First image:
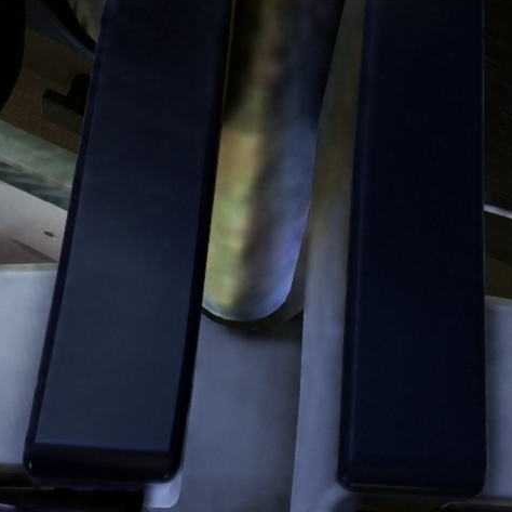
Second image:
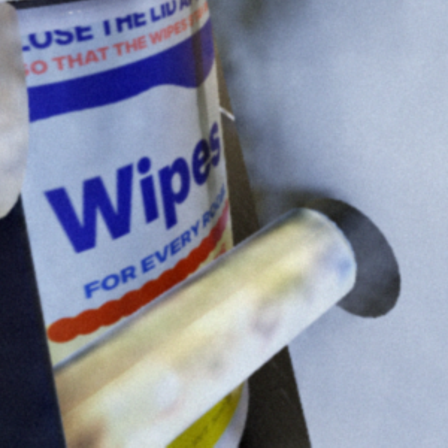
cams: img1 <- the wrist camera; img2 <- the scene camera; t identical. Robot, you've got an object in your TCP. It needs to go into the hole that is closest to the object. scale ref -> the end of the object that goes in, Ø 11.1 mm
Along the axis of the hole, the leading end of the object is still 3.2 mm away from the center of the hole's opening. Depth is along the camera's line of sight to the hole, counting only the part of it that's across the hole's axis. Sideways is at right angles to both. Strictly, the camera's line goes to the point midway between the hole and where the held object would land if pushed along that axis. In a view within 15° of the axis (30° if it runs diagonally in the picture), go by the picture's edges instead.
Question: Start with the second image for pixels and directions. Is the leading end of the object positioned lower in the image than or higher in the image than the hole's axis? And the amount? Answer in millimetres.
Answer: Higher, 2.6 mm

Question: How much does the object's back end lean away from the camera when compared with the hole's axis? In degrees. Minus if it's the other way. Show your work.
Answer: Leading end at (325, 245)
20 mm back along its center line: (164, 366)
If it were straight, that would be at (173, 362)
The difference has a component of 12.5 px farther from the camera
At about 4.86 px/mm, that's 12.5 / 4.86 = 2.6 mm
Its back end leans asin(2.6 / 20) = 7° that way, so its leading end points closer to the camera
Answer: +7

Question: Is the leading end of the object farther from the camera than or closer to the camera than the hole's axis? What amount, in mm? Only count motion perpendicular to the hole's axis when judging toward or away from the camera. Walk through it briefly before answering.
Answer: The second image: leading end at (325, 245), hole at (345, 259)
The first image: leading end at (240, 281), hole at (251, 266)
Let g be the gap along the axis, d the offset away from the second image's camera, and s the offset downward in the second image
s ≈ -2.6 mm
In the second image it looks 0.8 mm out along the axis: 0.8 g + 0.6 d + 0.01 s = 0.8
In the first image it looks -1.3 mm across the axis (right is positive): 0.89 d - 0.45 s = -1.3
Solving: g = 3.1 mm, d = -2.8 mm
Answer: Closer, 2.8 mm
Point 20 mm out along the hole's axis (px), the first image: (244, 164)
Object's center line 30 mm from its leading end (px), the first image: (268, 94)
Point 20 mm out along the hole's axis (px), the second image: (209, 371)
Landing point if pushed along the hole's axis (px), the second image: (343, 232)
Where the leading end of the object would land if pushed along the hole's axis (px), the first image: (241, 295)

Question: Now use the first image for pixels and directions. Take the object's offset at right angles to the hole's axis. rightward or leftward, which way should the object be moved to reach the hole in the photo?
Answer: rightward

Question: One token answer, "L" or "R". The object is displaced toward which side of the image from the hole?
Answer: L
